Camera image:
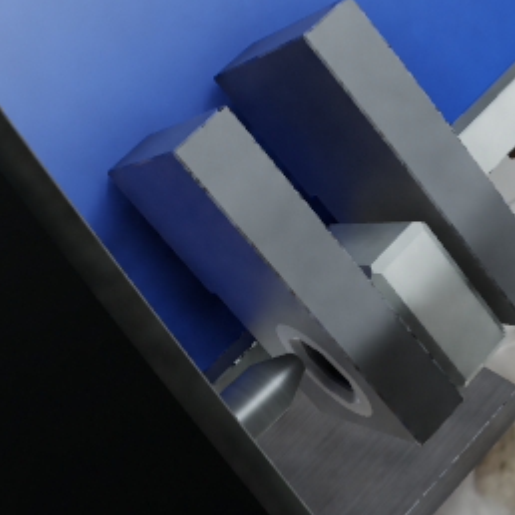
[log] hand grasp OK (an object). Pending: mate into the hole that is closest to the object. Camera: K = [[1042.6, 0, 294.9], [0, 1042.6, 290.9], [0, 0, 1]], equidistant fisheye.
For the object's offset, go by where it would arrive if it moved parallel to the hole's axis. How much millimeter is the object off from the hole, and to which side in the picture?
3 mm to the left

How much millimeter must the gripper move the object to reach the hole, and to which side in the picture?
3 mm to the right

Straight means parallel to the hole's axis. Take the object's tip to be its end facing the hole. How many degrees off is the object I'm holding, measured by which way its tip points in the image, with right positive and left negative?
2°

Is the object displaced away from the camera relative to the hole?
No

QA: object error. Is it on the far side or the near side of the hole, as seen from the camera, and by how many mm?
Near side, 2 mm

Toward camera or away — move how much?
2 mm away from the camera.

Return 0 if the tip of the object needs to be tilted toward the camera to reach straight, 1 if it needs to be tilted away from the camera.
0

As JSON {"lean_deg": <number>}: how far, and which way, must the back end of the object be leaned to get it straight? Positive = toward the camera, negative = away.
{"lean_deg": -5}
